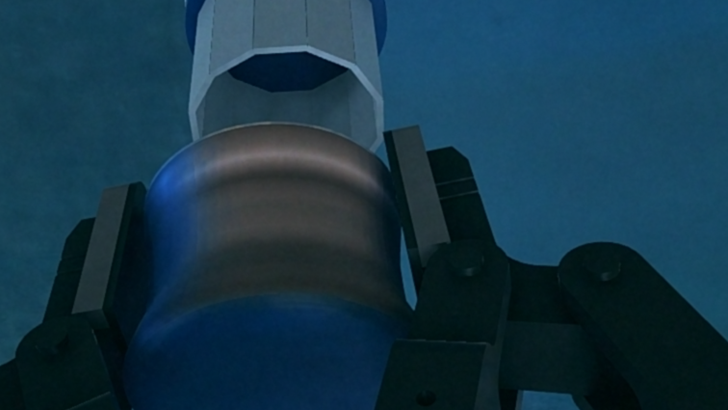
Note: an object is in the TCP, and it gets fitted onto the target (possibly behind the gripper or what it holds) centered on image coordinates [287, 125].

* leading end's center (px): (272, 214)
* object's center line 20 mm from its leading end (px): (276, 302)
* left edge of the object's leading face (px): (144, 218)
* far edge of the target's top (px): (287, 196)
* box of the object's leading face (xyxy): [144, 121, 399, 292]
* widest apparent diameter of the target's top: 196 px
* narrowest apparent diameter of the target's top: 150 px
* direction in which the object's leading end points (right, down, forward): [-0.04, -0.69, 0.72]
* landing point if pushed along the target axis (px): (272, 118)
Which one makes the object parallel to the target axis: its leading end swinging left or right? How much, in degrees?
2.0 degrees right
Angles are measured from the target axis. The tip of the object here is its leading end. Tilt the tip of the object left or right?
Right
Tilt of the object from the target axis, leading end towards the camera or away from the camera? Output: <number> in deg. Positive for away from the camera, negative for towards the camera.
-3.8
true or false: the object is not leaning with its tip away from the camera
true
